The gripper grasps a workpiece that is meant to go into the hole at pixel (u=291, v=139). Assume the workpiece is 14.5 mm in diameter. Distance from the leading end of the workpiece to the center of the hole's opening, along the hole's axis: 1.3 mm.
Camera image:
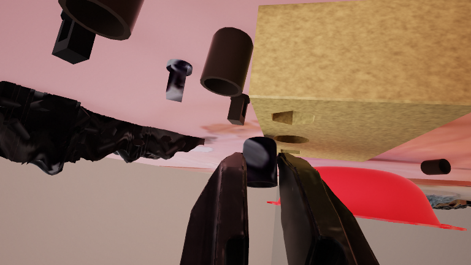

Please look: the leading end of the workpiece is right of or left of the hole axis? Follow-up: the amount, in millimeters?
left, 13.5 mm
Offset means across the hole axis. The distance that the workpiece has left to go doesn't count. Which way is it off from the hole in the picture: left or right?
Left
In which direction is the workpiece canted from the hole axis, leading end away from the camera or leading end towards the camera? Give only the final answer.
away
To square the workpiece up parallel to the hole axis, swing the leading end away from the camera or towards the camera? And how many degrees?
towards, 9°
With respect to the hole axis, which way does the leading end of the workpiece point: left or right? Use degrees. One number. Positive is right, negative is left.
-5
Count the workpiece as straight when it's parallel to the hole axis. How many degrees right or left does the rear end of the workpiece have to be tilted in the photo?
5° left.
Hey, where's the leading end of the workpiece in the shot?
(259, 139)
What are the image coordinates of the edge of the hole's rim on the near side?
(292, 135)
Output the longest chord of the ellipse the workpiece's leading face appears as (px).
31 px
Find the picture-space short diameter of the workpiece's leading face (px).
11 px
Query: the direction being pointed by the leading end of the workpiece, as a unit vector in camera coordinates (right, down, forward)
[0.04, -0.92, 0.38]
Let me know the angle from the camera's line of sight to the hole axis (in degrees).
77°
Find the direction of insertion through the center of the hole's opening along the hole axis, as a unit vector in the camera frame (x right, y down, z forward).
[0.12, -0.97, 0.23]
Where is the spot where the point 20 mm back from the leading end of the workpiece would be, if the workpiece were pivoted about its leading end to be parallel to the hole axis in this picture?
(255, 185)
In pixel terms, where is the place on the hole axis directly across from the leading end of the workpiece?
(290, 142)
